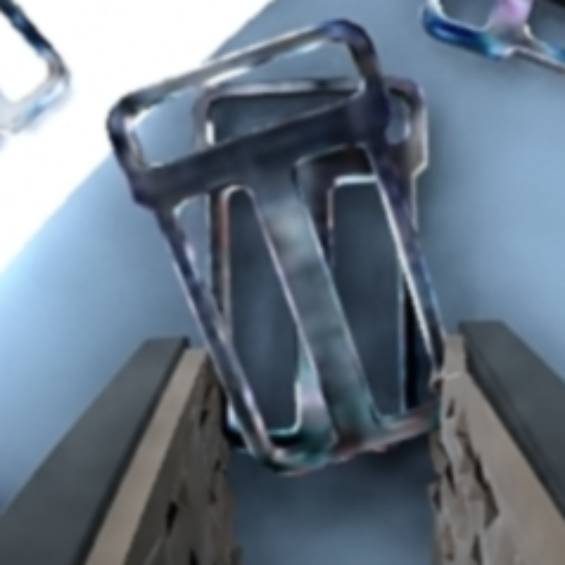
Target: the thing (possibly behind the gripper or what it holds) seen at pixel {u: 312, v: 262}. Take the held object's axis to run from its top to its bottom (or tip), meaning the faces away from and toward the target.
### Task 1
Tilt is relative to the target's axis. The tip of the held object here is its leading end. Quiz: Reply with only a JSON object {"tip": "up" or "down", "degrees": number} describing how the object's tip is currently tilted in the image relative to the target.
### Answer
{"tip": "up", "degrees": 15}

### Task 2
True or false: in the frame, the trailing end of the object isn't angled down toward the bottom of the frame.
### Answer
False

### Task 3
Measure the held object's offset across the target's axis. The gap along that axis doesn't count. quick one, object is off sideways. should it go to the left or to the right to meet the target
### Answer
to the right

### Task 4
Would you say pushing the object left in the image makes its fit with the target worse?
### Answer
Yes

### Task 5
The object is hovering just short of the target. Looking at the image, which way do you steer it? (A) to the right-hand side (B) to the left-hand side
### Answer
A
